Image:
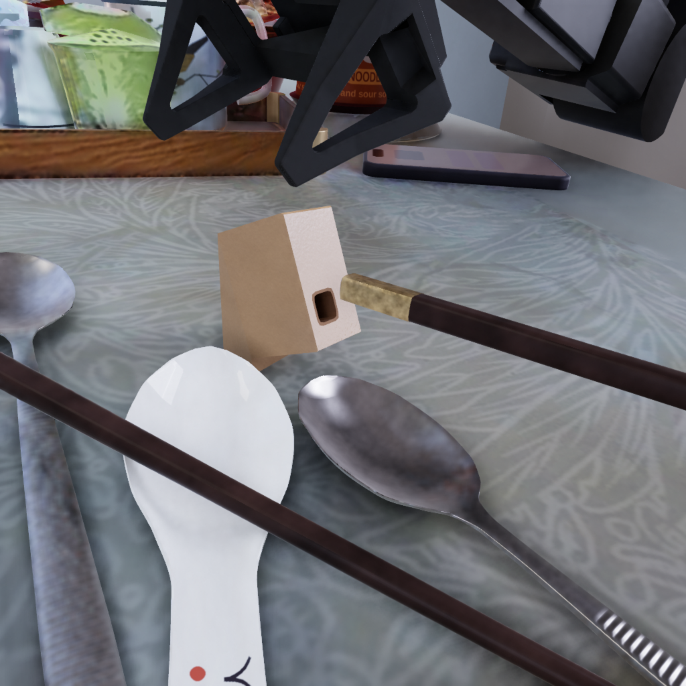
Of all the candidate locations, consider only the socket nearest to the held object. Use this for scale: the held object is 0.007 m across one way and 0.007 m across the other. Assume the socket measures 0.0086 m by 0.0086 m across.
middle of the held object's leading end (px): [345, 285]
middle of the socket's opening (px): [325, 306]
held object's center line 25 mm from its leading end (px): [426, 310]
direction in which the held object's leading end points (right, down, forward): [-0.80, -0.30, 0.51]
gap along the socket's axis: 14.3 mm
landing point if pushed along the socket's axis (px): [307, 292]
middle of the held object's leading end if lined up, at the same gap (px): [363, 300]

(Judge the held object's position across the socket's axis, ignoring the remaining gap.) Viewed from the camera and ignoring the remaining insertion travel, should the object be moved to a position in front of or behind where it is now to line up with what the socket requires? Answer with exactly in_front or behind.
behind

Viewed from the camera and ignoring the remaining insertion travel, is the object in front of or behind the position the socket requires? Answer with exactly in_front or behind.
in_front

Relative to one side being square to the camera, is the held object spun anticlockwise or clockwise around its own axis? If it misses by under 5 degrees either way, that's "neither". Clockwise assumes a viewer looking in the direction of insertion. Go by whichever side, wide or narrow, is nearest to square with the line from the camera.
anticlockwise

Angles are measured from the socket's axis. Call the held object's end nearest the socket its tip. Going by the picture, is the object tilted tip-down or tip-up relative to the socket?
tip-up

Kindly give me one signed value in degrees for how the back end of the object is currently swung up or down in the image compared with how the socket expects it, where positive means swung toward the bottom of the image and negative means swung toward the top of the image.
+23°

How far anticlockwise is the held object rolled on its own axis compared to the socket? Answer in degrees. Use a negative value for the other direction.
-3

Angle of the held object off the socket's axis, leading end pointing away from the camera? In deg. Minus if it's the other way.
-3

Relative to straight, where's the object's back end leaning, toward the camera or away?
It's leaning away from the camera.
